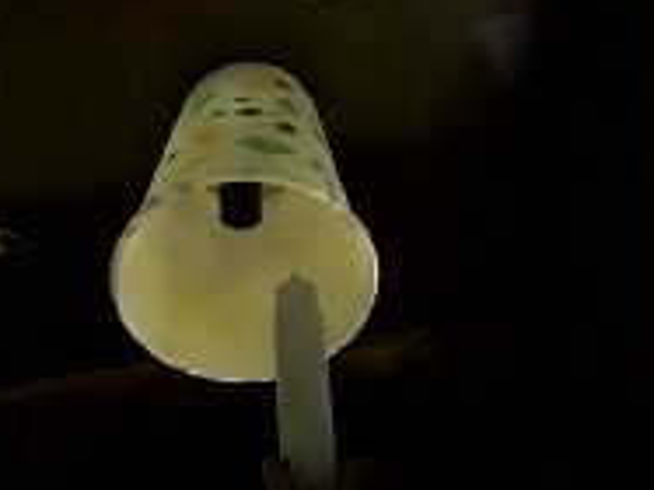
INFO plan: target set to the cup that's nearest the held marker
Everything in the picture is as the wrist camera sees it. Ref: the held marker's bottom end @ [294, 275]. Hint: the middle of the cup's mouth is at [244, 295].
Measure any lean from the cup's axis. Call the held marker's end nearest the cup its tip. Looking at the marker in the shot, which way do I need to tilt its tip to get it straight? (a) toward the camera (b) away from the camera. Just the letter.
b
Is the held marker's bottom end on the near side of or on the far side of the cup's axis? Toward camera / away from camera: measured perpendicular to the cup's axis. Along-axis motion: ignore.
near side
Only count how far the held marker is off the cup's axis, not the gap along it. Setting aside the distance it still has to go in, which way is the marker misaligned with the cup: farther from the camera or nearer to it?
Nearer
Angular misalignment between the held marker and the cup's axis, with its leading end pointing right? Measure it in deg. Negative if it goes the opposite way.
-1
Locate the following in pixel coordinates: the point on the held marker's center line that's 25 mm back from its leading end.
[299, 341]
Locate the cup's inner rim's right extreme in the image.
[370, 290]
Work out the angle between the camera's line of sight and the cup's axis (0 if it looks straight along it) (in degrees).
41°
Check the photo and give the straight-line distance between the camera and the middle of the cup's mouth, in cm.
21.0 cm
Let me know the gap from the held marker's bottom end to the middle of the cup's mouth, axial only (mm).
0.1 mm
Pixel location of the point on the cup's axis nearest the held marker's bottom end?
[244, 295]
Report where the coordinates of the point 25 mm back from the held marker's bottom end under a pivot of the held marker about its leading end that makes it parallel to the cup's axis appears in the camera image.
[297, 329]
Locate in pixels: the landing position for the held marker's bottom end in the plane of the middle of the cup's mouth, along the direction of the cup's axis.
[294, 274]
